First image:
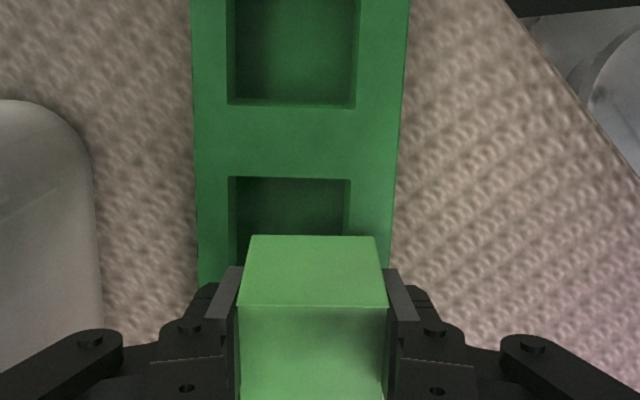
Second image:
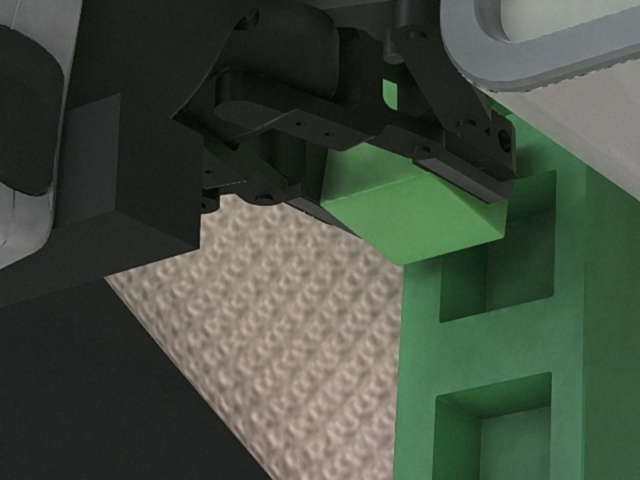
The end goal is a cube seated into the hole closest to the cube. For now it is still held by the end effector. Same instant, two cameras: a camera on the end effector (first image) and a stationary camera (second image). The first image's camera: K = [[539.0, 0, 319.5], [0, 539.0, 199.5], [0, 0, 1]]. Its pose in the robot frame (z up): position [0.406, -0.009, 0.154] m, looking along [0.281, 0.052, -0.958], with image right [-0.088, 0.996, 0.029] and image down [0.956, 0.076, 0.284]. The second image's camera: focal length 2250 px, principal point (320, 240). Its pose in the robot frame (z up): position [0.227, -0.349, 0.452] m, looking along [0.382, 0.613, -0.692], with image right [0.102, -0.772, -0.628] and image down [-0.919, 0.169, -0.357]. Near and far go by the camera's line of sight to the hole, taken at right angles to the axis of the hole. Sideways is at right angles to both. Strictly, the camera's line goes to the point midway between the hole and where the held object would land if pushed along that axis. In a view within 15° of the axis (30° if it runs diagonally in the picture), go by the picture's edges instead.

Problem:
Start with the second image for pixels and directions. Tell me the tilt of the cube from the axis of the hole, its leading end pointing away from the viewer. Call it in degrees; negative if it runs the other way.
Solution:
-4
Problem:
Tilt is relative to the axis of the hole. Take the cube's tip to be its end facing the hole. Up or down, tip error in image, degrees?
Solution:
Down 6°
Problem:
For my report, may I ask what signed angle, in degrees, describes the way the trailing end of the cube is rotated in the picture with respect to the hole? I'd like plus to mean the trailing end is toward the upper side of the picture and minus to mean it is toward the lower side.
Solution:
+6°
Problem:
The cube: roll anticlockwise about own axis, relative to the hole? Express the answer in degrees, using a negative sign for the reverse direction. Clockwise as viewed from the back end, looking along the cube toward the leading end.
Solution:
+1
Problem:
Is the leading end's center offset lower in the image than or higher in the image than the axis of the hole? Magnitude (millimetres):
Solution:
5.4 mm higher
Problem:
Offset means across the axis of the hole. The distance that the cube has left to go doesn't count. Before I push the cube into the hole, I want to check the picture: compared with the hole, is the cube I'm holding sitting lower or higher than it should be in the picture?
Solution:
higher
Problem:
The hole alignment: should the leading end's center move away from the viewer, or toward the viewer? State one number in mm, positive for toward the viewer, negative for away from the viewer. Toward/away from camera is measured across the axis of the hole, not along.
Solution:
+14.2
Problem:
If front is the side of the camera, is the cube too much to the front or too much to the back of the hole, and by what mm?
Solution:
Too much to the back, 14.2 mm.
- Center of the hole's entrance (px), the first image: (288, 235)
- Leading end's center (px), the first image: (312, 286)
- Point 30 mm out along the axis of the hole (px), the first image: (285, 275)
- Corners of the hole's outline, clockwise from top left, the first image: (227, 175), (351, 179), (345, 291), (228, 288)
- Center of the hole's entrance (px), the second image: (497, 246)
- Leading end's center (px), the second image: (456, 197)
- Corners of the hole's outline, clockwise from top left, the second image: (444, 200), (556, 168), (553, 296), (438, 323)
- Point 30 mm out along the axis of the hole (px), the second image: (432, 206)
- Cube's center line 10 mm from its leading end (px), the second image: (435, 179)
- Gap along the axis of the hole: 9.1 mm
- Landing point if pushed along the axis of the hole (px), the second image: (475, 209)
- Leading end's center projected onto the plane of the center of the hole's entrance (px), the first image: (311, 274)
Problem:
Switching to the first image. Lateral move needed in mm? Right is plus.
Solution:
-7.7 mm
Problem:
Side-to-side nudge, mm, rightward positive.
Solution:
-7.7 mm
